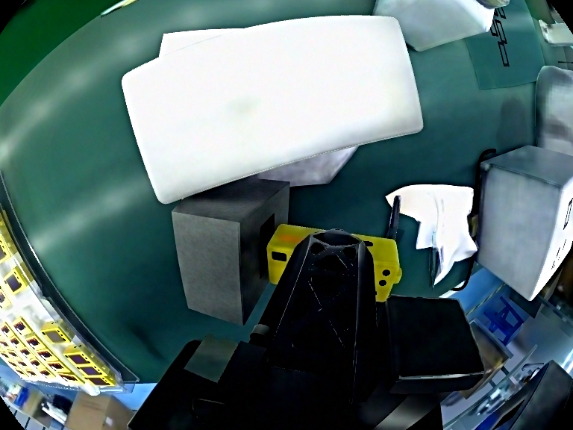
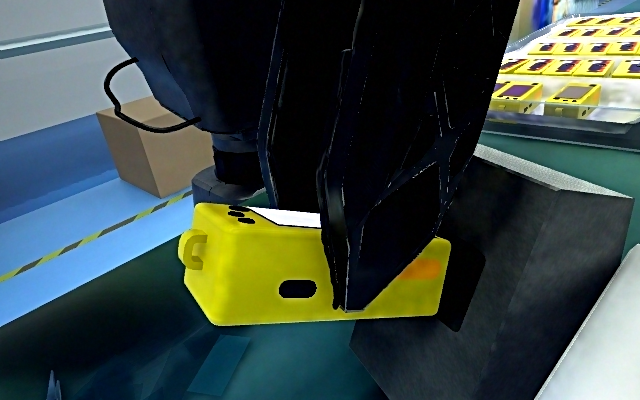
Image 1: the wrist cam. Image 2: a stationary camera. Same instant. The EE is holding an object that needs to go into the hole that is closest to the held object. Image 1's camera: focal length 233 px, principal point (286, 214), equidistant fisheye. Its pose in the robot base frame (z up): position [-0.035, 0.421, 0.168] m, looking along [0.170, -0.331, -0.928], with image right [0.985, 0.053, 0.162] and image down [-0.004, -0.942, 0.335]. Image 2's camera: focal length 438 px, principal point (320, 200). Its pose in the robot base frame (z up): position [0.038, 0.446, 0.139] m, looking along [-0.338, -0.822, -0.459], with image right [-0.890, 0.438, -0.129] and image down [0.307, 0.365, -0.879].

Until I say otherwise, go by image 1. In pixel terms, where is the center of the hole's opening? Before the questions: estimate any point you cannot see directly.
(267, 245)

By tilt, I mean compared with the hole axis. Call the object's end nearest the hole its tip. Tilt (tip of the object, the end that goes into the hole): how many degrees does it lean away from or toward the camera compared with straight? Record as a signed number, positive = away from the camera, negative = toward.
2°

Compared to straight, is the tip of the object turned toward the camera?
No

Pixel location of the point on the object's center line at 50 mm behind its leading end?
(371, 268)

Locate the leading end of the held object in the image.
(273, 253)

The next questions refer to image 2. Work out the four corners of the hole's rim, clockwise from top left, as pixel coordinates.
(415, 210), (488, 255), (456, 337), (393, 280)

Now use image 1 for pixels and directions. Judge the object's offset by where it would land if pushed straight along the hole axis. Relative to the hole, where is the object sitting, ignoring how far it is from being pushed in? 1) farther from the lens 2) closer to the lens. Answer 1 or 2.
1

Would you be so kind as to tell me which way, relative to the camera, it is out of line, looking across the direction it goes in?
Away from the camera

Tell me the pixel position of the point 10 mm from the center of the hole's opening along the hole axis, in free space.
(286, 248)

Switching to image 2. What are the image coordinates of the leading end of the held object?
(414, 264)

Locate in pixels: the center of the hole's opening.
(434, 269)

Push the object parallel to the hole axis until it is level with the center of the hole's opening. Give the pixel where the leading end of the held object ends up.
(423, 264)

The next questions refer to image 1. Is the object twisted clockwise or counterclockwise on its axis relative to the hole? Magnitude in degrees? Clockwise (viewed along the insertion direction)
Counterclockwise, 11°

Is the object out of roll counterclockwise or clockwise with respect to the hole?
Counterclockwise

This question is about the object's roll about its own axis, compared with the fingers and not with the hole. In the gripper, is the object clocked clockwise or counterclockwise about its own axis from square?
Counterclockwise

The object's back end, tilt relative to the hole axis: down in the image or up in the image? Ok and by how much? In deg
Down, 1°

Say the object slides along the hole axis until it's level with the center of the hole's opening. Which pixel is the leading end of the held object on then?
(267, 252)

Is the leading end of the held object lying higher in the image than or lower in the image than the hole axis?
Lower

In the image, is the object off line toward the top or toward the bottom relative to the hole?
Toward the bottom

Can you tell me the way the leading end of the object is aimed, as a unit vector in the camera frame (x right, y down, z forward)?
[-0.96, -0.13, 0.25]
